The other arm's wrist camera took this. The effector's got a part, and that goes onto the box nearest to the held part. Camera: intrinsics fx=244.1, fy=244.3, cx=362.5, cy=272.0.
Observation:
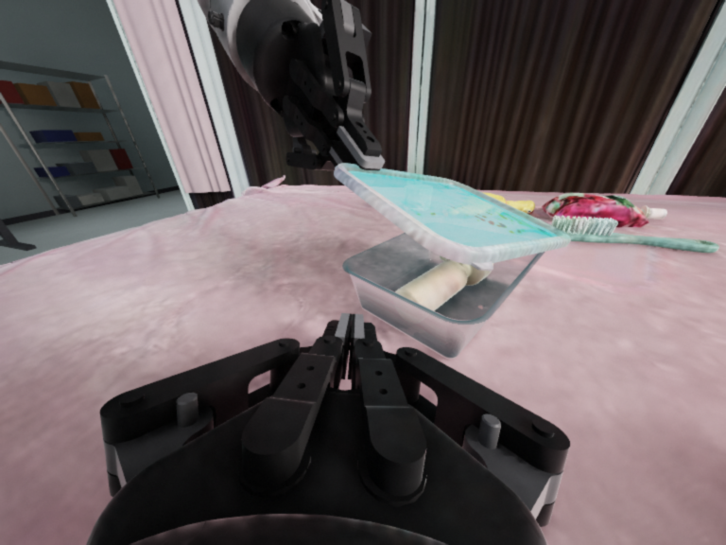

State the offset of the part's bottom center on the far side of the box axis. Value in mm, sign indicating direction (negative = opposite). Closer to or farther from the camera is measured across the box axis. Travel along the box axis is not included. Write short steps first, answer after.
Bottom at (454, 209), box at (446, 253)
Gap along the axis ≈ 39.5 mm
Pushed straight on, it lands at (447, 259)
Its miss has a component of 5.7 px towards the camera
Scale that way ≈ 0.53 px/mm
Offset = 5.7 / 0.53 = 10.8 mm
Final answer: -10.8
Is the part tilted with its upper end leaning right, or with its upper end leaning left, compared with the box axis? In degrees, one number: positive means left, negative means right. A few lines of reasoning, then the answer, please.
Bottom at (454, 209)
10 mm back along its center line: (461, 195)
If it were straight, that would be at (456, 194)
The difference has a component of 5.0 px right
At about 1.56 px/mm, that's 5.0 / 1.56 = 3.2 mm
Its upper end leans asin(3.2 / 10) = 19° that way, so its bottom points left
Final answer: -19
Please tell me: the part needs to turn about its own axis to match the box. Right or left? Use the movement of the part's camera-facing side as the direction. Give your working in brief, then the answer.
Across its bottom, its midline runs from (399, 177) to (537, 256)
Matched to the box, that would run from (392, 177) to (541, 254)
So it's rolled about 8° left
Final answer: right
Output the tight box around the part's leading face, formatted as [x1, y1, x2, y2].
[318, 168, 572, 279]
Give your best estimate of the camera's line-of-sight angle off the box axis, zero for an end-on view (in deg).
66 deg
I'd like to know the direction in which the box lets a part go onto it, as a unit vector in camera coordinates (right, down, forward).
[0.04, 0.87, 0.49]
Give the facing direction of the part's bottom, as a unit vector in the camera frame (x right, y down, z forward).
[-0.27, 0.79, 0.55]
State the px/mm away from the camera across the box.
0.5
